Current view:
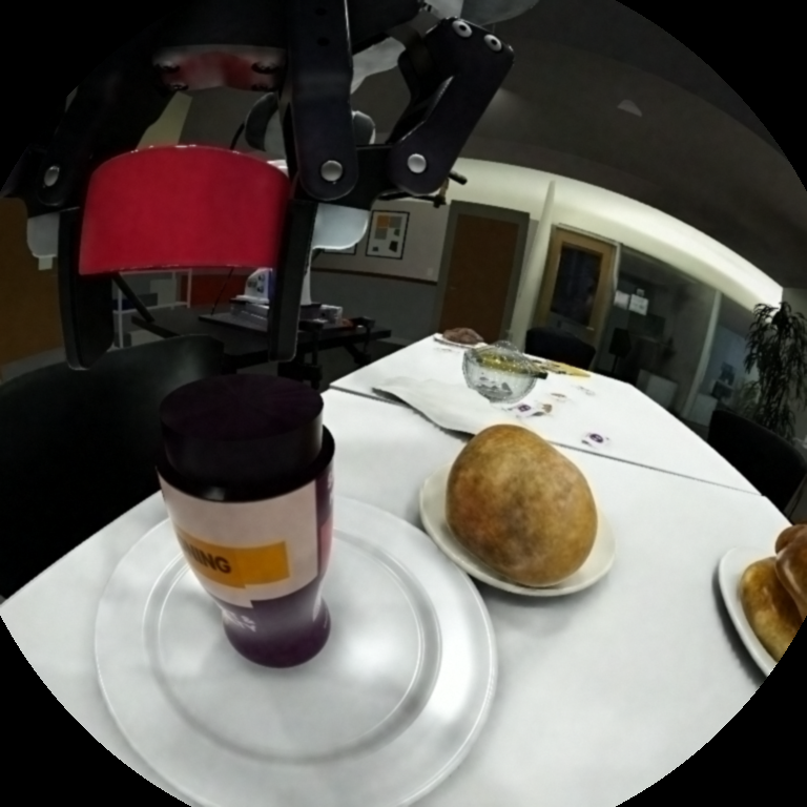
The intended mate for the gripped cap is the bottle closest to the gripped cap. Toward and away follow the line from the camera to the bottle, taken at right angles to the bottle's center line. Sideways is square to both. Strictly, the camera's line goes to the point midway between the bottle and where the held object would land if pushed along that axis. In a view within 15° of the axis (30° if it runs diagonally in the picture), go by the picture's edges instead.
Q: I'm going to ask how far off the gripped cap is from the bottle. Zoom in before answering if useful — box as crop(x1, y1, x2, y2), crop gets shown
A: crop(10, 40, 490, 520)
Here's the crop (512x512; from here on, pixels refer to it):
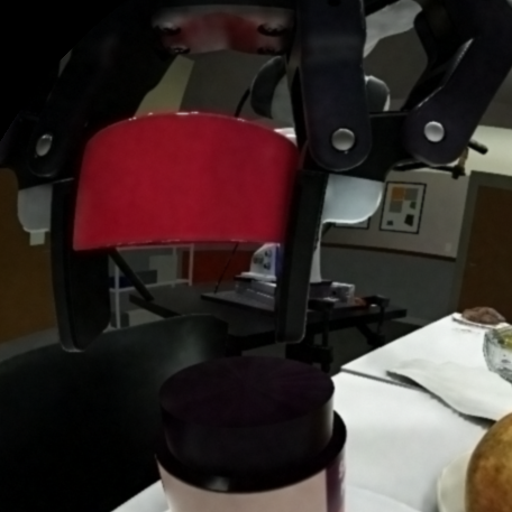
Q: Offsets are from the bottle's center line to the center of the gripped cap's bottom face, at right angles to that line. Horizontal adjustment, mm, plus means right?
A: 16 mm
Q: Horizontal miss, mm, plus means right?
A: -16 mm
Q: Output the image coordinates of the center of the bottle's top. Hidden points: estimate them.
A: (246, 383)
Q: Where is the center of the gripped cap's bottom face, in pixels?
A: (179, 242)
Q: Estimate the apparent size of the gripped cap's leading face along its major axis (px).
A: 213 px
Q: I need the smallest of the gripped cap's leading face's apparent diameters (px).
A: 8 px
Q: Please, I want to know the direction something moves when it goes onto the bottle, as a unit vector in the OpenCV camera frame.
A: [-0.15, 0.92, 0.35]
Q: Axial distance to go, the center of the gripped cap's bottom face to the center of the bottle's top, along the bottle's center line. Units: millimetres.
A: 32 mm
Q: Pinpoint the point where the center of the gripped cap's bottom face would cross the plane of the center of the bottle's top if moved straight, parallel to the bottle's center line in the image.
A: (181, 377)
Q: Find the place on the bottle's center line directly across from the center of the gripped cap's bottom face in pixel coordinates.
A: (250, 241)
